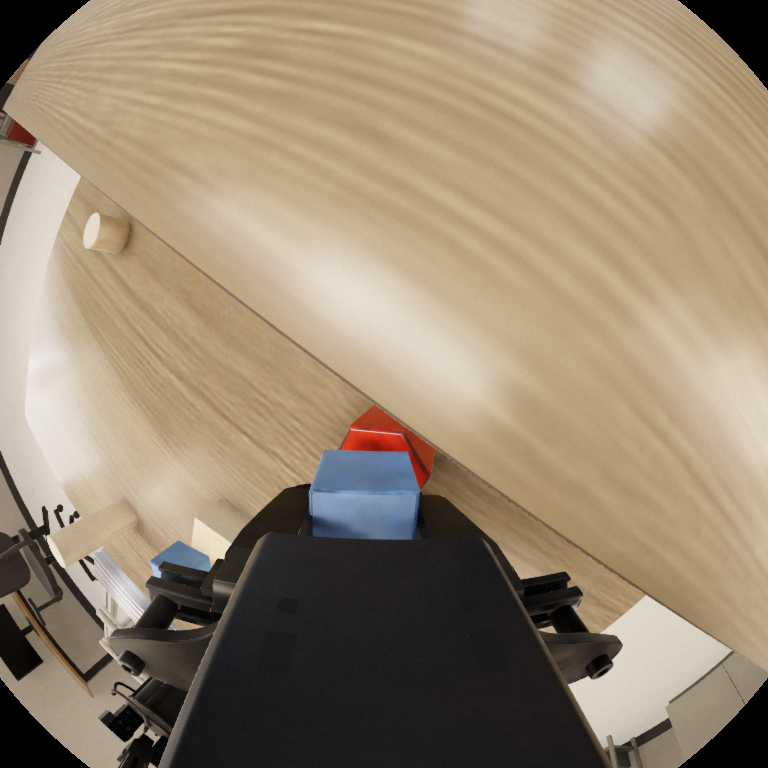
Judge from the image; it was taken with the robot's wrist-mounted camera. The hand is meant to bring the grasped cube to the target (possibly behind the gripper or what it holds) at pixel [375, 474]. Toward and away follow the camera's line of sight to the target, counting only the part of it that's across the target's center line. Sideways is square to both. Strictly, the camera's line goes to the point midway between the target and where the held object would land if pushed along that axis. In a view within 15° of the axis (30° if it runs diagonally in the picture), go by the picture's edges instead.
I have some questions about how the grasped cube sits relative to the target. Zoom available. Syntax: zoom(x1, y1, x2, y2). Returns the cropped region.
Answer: zoom(270, 370, 500, 600)
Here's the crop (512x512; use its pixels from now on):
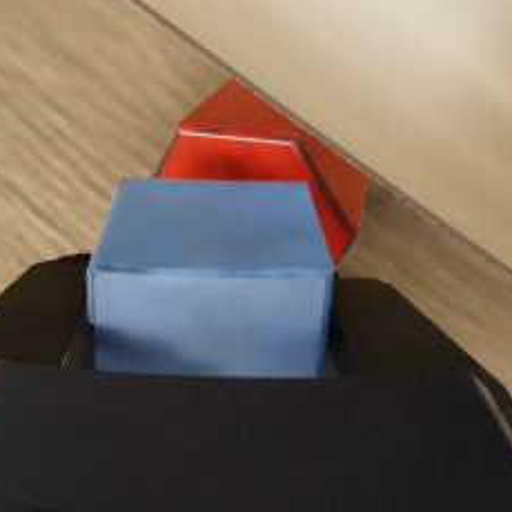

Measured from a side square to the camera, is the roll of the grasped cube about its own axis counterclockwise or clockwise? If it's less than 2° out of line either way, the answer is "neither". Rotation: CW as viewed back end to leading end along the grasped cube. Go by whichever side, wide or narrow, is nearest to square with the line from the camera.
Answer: neither

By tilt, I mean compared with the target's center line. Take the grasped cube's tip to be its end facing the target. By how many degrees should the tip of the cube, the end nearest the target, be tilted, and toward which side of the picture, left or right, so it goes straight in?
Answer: 13° to the right

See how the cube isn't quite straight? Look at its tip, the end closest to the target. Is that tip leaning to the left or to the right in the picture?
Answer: Left

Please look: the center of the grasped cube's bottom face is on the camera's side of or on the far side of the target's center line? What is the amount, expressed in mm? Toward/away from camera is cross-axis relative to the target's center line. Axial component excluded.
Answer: Camera's side, 1.5 mm

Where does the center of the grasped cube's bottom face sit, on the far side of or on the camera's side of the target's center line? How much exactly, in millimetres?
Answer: Camera's side, 1.5 mm

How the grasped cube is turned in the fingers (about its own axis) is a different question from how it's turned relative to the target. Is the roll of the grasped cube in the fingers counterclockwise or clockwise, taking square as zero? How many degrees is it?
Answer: 0°

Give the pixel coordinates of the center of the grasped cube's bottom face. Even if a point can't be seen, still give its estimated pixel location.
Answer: x=209, y=268

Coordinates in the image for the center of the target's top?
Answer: x=235, y=232

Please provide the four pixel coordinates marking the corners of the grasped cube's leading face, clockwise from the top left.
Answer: x=117, y=174, x=306, y=180, x=293, y=349, x=120, y=344

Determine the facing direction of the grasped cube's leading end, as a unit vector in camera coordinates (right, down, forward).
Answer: [-0.05, -0.15, 0.99]

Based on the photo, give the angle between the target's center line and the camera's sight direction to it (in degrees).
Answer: 27°

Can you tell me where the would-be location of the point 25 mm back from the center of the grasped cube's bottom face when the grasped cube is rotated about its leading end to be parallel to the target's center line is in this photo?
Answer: x=157, y=353

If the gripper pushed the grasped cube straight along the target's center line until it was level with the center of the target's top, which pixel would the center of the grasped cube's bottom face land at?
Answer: x=236, y=223
